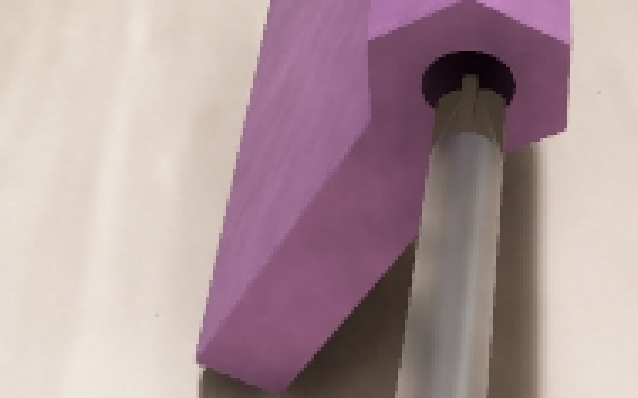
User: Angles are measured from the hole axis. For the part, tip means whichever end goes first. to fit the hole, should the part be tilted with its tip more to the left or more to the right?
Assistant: left

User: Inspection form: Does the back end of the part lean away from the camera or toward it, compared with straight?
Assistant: The back end leans 10° toward the camera.

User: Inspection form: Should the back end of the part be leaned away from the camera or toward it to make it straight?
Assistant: The back end should be leaned 10° away from the camera.
